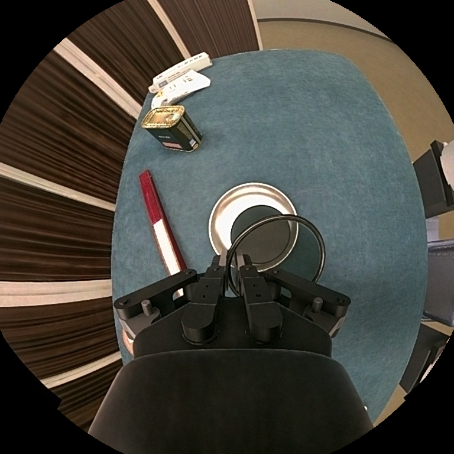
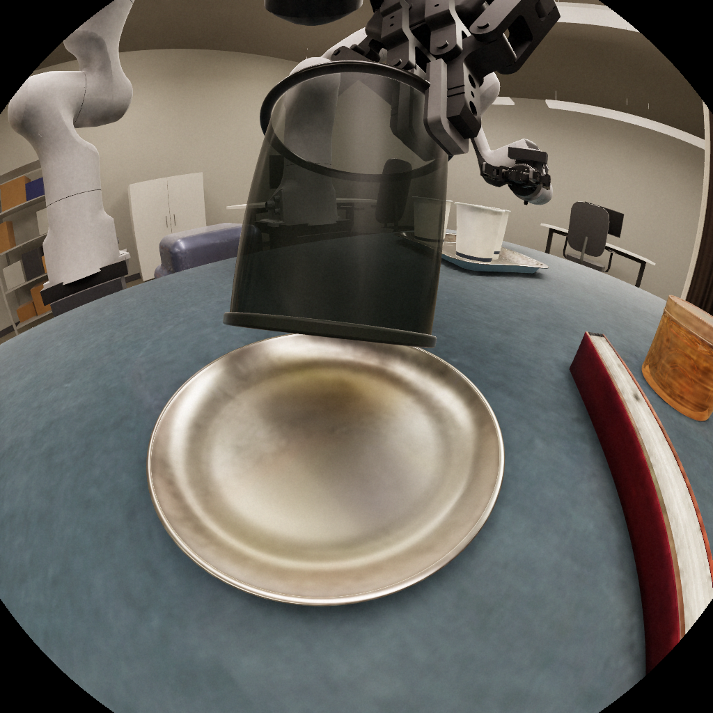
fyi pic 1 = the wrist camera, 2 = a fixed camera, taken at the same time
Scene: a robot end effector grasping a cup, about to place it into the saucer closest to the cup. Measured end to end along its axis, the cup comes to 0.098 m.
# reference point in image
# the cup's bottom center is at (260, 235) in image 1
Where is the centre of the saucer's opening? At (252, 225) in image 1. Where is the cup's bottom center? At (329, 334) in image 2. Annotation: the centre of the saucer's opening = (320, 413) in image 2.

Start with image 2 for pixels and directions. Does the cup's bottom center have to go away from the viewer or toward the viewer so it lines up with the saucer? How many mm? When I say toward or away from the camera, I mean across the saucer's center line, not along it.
21.5 mm toward
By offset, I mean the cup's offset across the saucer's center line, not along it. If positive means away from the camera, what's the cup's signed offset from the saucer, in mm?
+21.5 mm
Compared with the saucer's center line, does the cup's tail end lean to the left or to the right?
right
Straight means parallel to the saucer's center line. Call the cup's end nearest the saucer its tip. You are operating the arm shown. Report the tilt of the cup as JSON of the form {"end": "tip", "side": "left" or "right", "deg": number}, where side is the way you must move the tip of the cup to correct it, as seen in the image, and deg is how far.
{"end": "tip", "side": "right", "deg": 8.4}
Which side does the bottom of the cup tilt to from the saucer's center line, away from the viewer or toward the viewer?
toward
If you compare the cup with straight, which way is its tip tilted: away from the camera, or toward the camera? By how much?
Toward the camera, 26.2 degrees
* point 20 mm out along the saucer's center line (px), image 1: (250, 223)
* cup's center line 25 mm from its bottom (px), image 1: (264, 241)
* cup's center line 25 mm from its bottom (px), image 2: (336, 273)
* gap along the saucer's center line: 22.3 mm
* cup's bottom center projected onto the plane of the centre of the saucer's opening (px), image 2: (330, 379)
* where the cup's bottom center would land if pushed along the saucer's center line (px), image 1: (261, 236)
